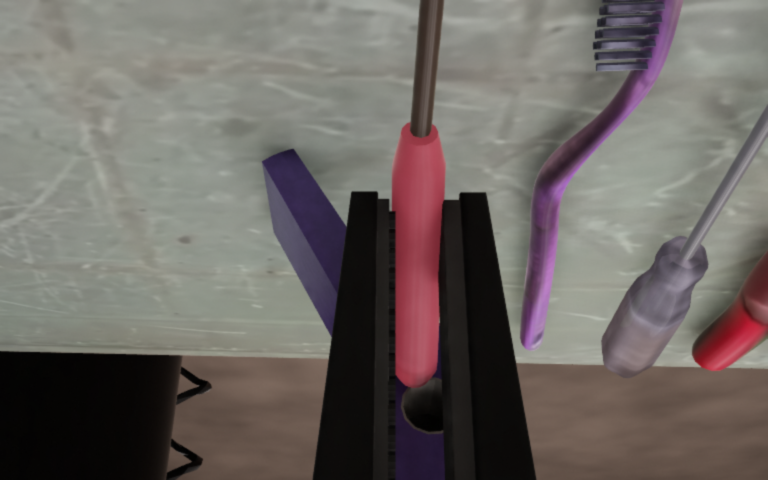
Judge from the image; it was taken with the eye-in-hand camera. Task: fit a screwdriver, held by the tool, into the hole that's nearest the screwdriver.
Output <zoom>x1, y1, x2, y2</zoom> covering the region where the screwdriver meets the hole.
<zoom>290, 280, 470, 460</zoom>
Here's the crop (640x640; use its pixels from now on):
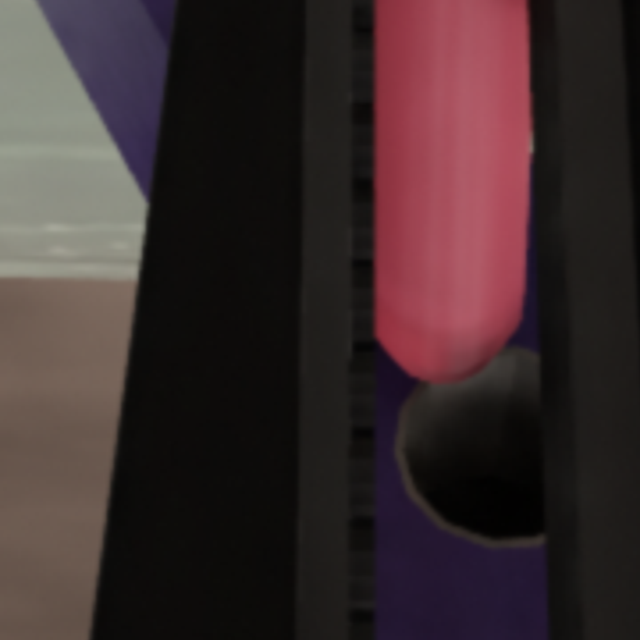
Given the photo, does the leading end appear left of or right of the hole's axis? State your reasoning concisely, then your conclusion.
Leading end at (441, 336), hole at (502, 445)
Gap along the axis ≈ 2.0 mm
Pushed straight in, it lands at (439, 348)
Its miss has a component of 77.5 px left
Scale that way ≈ 16.12 px/mm
Offset = 77.5 / 16.12 = 4.8 mm
So: Left
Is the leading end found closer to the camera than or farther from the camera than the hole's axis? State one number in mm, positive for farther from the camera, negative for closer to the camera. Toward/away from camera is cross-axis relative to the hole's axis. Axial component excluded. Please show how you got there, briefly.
Leading end at (441, 336), hole at (502, 445)
Gap along the axis ≈ 2.0 mm
Pushed straight in, it lands at (439, 348)
Its miss has a component of 85.8 px farther from the camera
Scale that way ≈ 15.19 px/mm
Offset = 85.8 / 15.19 = 5.6 mm
So: 5.6
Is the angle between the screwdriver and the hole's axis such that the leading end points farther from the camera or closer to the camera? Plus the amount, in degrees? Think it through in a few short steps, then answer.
If it were straight, the screwdriver would be seen about 22° from end-on
It's seen about 32° from end-on
Its tail end leans 32 - 22 = 10° farther from the camera, so its leading end points closer to the camera
So: Closer, 10°
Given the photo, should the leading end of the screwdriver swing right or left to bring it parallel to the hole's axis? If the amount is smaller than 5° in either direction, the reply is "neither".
neither
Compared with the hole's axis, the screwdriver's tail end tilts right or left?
Left
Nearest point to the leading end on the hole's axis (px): (504, 434)
